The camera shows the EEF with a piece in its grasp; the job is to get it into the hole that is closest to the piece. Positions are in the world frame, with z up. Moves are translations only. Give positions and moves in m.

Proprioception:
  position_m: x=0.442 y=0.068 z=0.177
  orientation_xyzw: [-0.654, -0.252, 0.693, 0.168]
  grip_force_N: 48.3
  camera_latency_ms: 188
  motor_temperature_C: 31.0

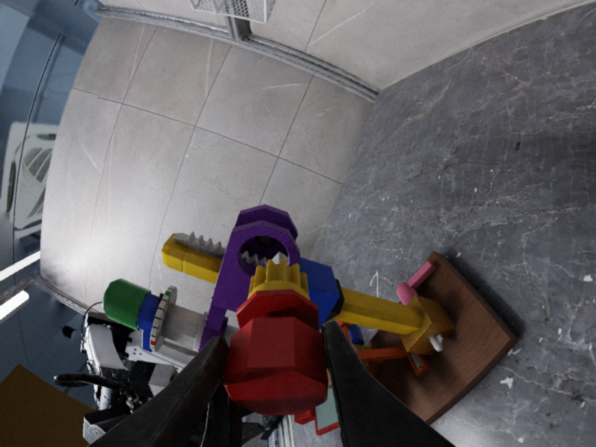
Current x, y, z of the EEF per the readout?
x=0.442 y=0.068 z=0.177
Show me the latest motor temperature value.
31.0 C
